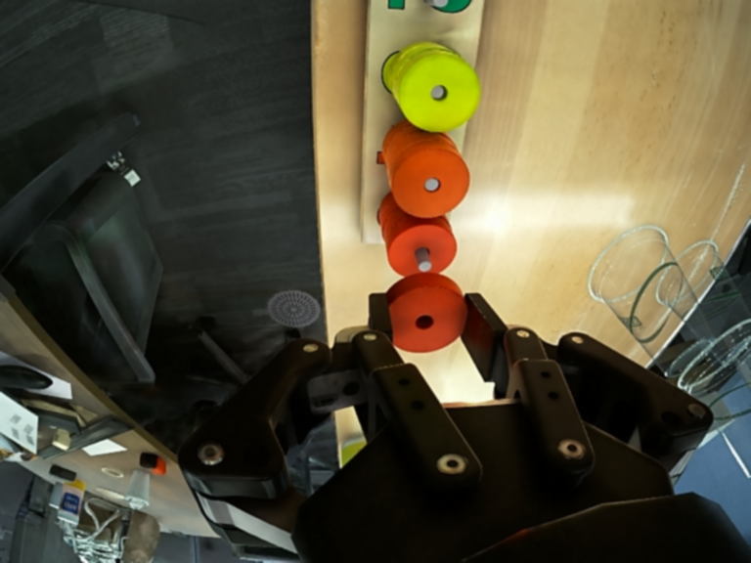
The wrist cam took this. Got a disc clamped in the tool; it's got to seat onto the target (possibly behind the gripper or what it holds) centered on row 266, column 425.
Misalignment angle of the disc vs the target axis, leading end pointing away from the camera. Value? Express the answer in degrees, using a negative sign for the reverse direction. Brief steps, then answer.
Leading end at x=422, y=307
10 mm back along its center line: x=426, y=321
If it were straight, that would be at x=426, y=324
The difference has a component of 2.5 px towards the camera
At about 1.48 px/mm, that's 2.5 / 1.48 = 1.7 mm
Its tail end leans asin(1.7 / 10) = 10° that way, so its leading end points away from the camera
Final answer: 10
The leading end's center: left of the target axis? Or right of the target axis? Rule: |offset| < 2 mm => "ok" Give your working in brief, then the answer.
Leading end at x=422, y=307, target at x=425, y=266
Gap along the axis ≈ 29.8 mm
Pushed straight on, it lands at x=411, y=262
Its miss has a component of 12.4 px left
Scale that way ≈ 2.01 px/mm
Offset = 12.4 / 2.01 = 6.2 mm
Final answer: left
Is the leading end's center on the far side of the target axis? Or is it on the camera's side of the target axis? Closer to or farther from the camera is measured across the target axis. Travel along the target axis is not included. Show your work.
Leading end at x=422, y=307, target at x=425, y=266
Gap along the axis ≈ 29.8 mm
Pushed straight on, it lands at x=411, y=262
Its miss has a component of 7.6 px towards the camera
Scale that way ≈ 1.48 px/mm
Offset = 7.6 / 1.48 = 5.1 mm
Final answer: camera's side
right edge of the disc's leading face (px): x=463, y=296
